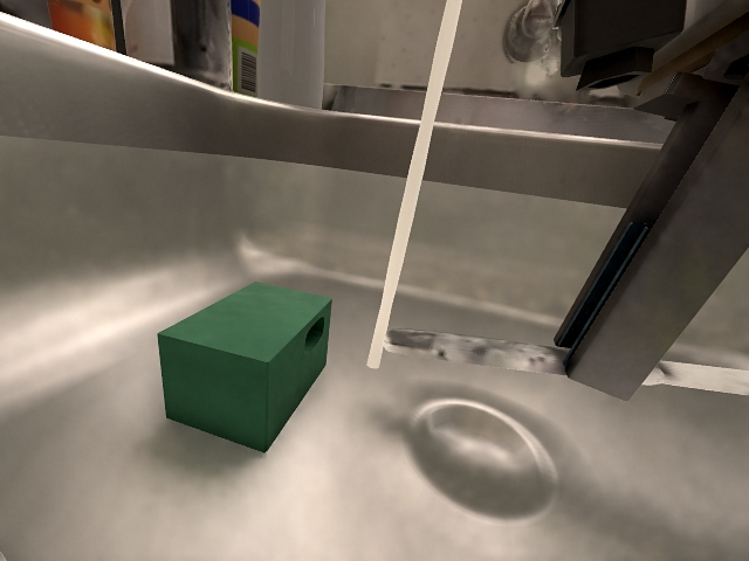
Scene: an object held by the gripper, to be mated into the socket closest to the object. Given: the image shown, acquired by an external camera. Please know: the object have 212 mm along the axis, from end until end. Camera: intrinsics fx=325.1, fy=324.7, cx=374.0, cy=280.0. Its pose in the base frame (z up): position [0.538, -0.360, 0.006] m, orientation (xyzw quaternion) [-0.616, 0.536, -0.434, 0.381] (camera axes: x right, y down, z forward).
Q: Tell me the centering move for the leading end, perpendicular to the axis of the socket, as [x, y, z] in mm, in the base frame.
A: [-11.0, 2.0, 0.1]
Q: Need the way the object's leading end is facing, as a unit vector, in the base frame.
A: [0.28, 0.95, -0.16]
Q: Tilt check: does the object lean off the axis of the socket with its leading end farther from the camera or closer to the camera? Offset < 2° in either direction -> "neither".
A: Farther
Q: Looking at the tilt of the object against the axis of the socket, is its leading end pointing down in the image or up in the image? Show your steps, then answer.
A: Leading end at (385, 338)
50 mm back along its center line: (505, 353)
If it were straight, that would be at (500, 365)
The difference has a component of 11.2 px up in the image
At about 2.45 px/mm, that's 11.2 / 2.45 = 4.6 mm
Its tail end leans asin(4.6 / 50) = 5° that way, so its leading end points down in the image
Answer: Down
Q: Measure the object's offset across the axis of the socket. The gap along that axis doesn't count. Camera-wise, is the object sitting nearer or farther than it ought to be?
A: farther
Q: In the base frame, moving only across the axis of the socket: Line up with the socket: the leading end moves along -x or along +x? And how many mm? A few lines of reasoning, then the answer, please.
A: Move down in the image ≈ 5.5 mm, along [-0.50, 0.09, -0.86]
Move farther from the camera ≈ -9.7 mm, along [0.85, -0.16, -0.51]
x: 5.5 × -0.5 + -9.7 × 0.85 = -11.0 mm
Answer: -x, 11.0 mm
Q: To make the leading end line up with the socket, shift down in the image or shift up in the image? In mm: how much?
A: Down, 5.5 mm
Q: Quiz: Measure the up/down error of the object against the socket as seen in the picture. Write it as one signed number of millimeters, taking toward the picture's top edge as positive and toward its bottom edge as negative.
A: +5.5 mm
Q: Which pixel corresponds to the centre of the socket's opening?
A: (315, 334)
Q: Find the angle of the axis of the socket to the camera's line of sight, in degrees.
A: 72°
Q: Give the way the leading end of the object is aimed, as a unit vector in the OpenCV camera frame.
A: [-0.95, -0.07, 0.32]
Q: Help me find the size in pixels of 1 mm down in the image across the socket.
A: 2.3
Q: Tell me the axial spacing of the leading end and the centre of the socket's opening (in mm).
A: 29.5 mm
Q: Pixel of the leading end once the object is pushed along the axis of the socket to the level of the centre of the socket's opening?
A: (324, 324)
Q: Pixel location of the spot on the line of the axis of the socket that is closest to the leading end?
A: (380, 350)
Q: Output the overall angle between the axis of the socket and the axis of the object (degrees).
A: 11°
